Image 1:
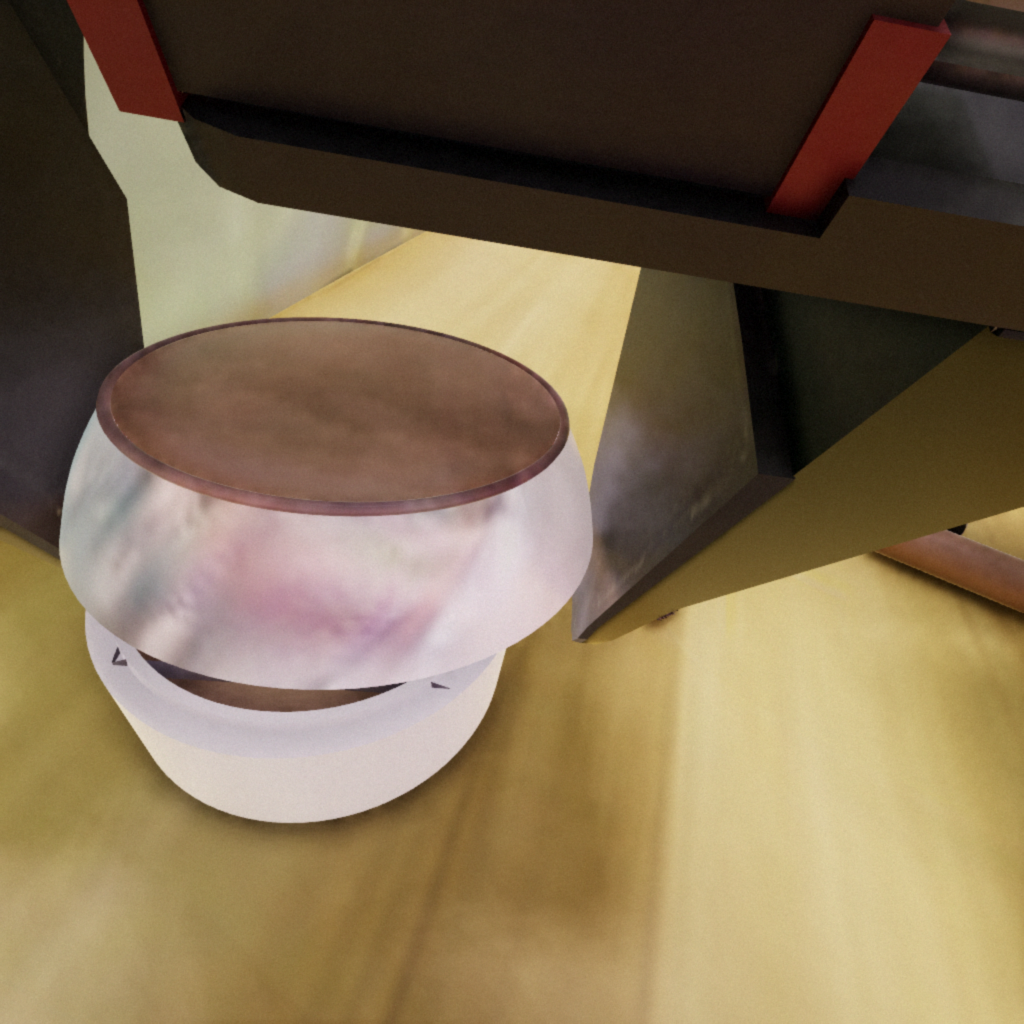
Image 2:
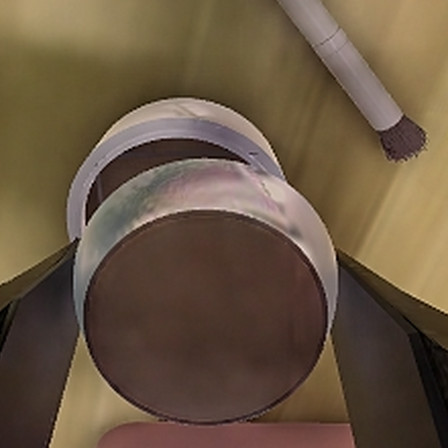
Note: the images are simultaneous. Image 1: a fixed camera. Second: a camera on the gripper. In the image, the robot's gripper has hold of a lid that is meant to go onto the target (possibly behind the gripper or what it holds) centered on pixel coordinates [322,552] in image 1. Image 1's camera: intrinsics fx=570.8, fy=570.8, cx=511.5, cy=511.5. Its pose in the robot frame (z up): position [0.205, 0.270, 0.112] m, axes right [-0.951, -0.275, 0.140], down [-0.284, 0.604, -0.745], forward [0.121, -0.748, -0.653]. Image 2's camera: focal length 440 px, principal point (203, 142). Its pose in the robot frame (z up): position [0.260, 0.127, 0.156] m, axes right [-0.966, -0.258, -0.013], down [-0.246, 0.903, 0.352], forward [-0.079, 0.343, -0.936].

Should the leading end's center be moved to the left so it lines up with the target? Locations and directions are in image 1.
yes

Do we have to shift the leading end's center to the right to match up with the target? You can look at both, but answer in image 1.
no

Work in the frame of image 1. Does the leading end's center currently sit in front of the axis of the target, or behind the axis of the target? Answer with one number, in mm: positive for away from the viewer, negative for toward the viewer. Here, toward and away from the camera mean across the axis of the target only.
-7.5

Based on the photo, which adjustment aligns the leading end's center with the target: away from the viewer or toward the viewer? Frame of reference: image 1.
away

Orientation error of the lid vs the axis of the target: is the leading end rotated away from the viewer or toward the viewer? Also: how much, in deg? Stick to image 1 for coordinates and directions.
7 degrees toward

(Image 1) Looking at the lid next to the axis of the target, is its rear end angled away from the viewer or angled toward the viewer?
away

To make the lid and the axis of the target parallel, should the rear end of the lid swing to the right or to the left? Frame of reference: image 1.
left

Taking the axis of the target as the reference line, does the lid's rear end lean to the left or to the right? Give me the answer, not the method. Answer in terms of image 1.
right
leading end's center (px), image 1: (357, 492)
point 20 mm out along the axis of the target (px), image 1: (313, 467)
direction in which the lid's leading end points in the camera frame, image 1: [-0.15, 0.82, 0.55]
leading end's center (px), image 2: (205, 285)
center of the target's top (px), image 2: (180, 231)
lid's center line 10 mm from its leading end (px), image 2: (205, 306)
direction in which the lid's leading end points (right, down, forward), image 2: [0.00, -0.23, 0.97]
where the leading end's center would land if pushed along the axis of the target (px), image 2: (205, 245)
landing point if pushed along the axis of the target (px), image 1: (361, 578)

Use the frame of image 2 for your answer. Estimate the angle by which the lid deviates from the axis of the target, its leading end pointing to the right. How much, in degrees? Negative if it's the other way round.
0

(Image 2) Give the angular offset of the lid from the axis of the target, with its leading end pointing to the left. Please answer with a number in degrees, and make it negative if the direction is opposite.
0

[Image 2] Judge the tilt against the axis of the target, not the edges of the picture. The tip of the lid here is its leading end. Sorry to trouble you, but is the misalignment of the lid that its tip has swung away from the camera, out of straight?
Yes

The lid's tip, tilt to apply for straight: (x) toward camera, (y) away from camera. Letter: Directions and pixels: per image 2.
x
